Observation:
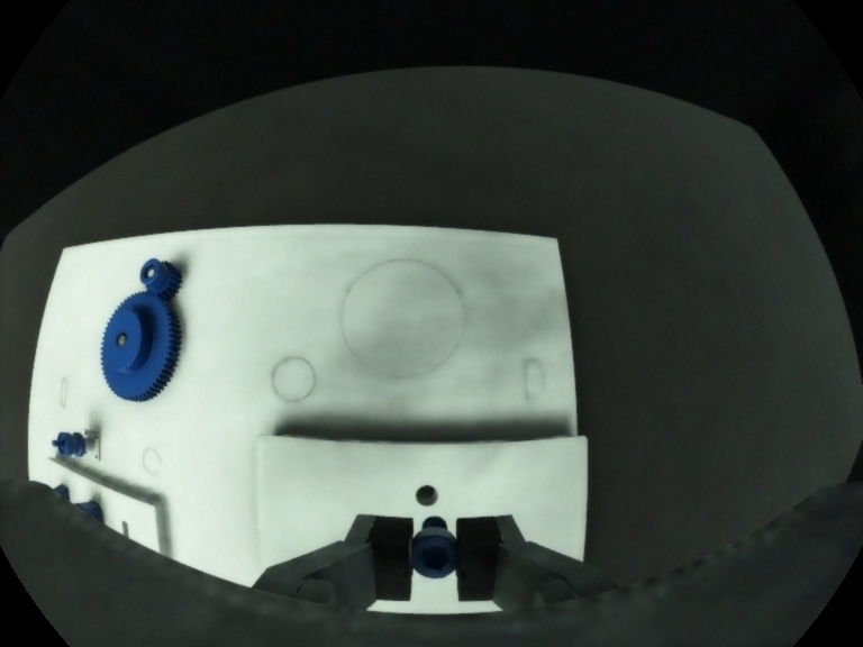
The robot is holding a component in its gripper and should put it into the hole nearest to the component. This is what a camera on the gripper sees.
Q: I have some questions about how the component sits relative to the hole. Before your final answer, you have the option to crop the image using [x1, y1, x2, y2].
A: [370, 450, 490, 570]
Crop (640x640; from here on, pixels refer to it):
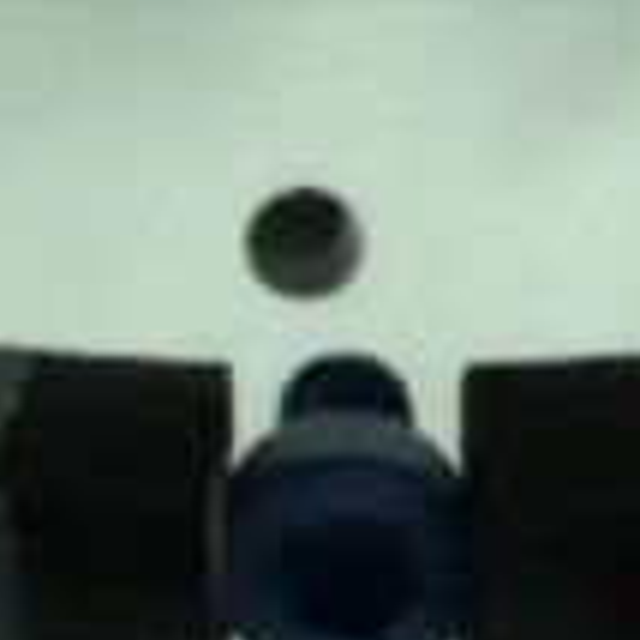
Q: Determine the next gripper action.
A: Tilt the component's rear end 6° right, pivoting on its leading end. Shift the component 4.1 mm up in the image. Then guide it straight in.
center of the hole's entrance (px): (305, 243)
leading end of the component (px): (345, 411)
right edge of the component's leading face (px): (412, 410)
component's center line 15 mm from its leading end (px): (342, 488)
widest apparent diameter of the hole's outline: 116 px
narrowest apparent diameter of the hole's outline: 108 px
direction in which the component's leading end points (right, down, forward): [0.02, 0.31, 0.95]
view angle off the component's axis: 17°
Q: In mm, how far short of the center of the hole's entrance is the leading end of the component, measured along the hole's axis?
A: Can't tell exactly when looking along the axis: roughly 22 to 38 mm. A look from the side would help.
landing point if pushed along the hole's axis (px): (303, 292)
